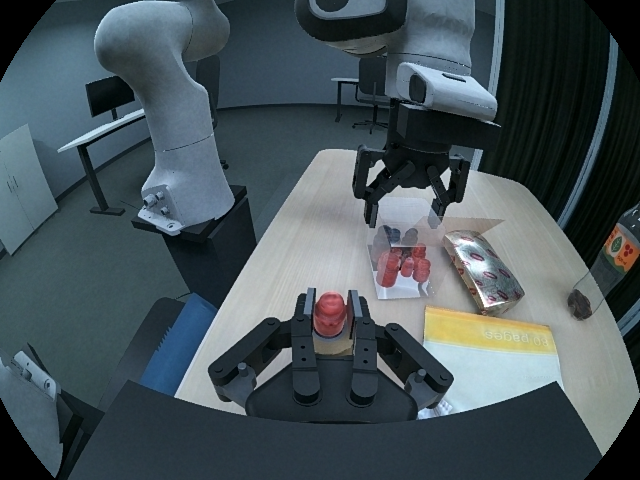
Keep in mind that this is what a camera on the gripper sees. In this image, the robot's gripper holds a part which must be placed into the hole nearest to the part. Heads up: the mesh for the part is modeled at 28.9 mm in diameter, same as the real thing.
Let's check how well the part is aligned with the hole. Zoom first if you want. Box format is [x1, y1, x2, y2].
[270, 270, 380, 380]
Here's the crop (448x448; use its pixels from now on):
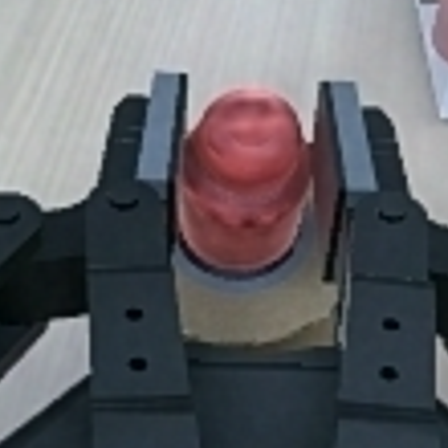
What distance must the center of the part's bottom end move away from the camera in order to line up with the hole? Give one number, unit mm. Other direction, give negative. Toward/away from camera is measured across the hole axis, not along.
0
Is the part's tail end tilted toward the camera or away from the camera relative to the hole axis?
toward
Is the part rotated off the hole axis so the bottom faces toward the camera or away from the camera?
away
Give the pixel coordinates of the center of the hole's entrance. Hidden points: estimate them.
[237, 225]
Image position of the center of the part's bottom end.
[239, 215]
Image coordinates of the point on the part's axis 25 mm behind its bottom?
[244, 177]
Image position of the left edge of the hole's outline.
[174, 221]
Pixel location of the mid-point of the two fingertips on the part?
[251, 133]
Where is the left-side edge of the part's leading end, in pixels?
[179, 211]
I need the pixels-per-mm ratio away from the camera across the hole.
3.5
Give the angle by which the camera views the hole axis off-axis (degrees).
30.7
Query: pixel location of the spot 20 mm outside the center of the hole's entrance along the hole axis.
[240, 181]
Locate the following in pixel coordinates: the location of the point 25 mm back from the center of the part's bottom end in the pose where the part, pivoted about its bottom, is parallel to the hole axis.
[243, 157]
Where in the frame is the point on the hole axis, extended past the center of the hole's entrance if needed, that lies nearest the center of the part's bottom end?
[238, 214]
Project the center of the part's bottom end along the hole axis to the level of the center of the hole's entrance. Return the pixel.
[238, 226]
